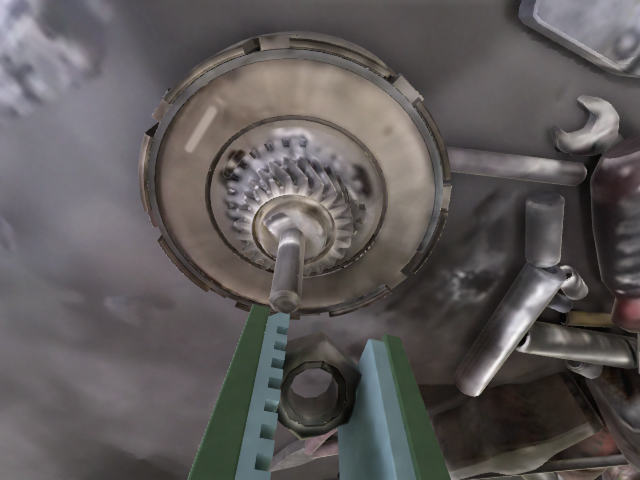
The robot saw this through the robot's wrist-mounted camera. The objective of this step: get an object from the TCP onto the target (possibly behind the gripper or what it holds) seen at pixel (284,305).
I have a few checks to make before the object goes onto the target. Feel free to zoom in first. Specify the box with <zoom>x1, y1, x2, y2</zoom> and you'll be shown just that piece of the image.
<zoom>150, 170, 460, 480</zoom>
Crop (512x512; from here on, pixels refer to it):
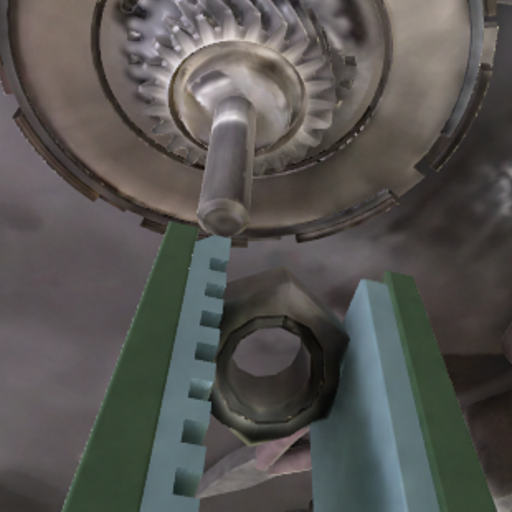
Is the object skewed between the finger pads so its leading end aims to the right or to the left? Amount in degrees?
right, 0.1°
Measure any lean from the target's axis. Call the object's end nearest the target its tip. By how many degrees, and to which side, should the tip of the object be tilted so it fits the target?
3.8° to the right
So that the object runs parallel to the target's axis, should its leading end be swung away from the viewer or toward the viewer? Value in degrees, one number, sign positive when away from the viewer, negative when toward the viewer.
-32.3
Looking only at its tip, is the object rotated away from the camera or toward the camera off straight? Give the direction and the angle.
Away from the camera, 32.3°
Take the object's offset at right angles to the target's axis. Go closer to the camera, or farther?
Farther.
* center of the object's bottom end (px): (264, 340)
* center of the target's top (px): (222, 223)
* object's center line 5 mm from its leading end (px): (268, 357)
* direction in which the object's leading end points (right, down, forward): [-0.11, -0.03, 0.99]
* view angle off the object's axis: 22.6°
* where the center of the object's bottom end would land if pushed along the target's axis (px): (269, 188)
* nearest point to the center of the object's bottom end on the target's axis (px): (204, 377)
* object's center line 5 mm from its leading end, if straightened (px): (263, 376)
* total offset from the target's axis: 11 mm
